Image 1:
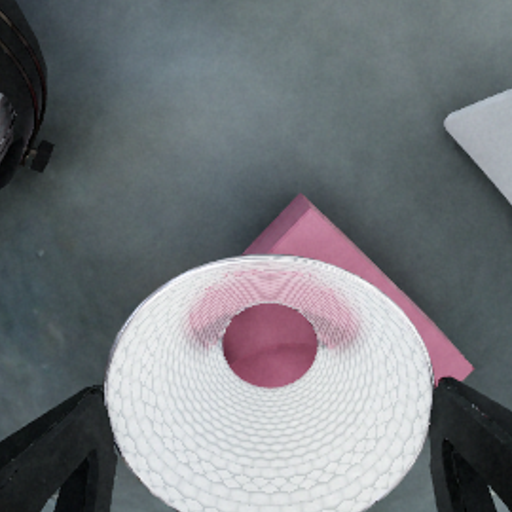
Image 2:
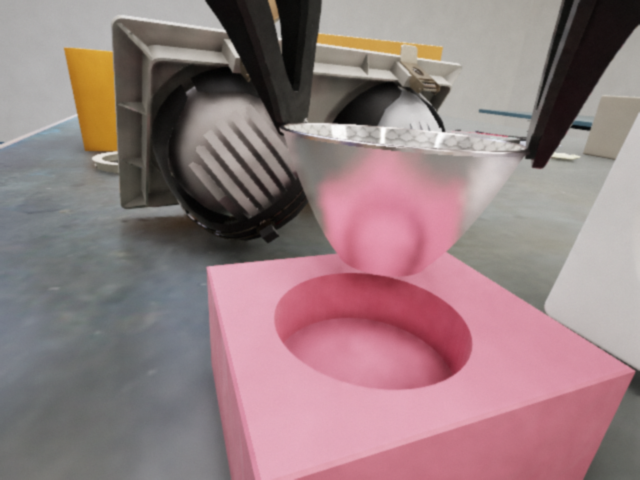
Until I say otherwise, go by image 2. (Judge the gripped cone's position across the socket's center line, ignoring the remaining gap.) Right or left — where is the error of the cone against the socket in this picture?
Right

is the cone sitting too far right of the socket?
yes

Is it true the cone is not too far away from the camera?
No

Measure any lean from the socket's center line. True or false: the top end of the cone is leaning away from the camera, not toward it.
True

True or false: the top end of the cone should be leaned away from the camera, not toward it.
False

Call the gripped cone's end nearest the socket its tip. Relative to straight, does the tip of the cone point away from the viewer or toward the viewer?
toward
